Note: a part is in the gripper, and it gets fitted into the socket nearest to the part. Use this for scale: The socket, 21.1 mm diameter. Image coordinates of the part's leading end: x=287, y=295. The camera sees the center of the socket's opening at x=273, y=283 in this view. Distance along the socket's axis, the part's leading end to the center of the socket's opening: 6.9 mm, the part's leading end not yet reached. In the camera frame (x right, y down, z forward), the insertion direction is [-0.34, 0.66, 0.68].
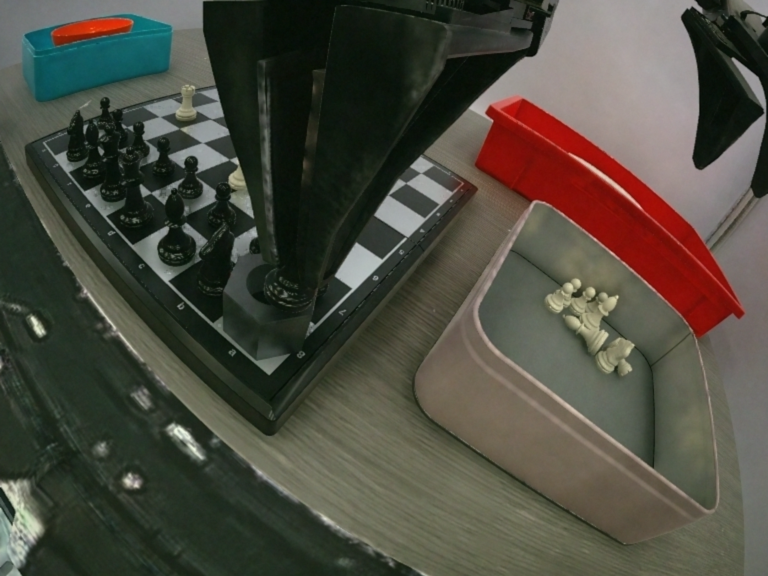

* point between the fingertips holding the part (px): x=317, y=252
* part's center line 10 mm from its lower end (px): x=295, y=273
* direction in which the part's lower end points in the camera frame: [-0.40, 0.75, 0.53]
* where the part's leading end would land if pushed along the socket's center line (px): x=284, y=307
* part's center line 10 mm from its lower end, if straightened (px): x=292, y=275

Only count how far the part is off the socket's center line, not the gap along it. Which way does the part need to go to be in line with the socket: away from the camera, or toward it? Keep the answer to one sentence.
It needs to go away from the camera.

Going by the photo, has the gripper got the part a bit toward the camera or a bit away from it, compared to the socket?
A bit toward the camera, 10.4 mm.

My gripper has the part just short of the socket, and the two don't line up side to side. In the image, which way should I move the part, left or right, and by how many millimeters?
Left, 5.8 mm

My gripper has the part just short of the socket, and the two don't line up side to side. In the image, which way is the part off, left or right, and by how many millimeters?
Right, 5.8 mm

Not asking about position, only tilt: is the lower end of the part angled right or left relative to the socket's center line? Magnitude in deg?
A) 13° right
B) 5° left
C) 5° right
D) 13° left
B

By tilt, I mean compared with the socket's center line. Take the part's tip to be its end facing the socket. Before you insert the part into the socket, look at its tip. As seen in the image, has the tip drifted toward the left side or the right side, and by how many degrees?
The left side, 5 degrees

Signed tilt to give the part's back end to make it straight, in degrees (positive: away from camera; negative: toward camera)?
-10°

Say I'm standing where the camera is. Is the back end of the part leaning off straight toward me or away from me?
Away
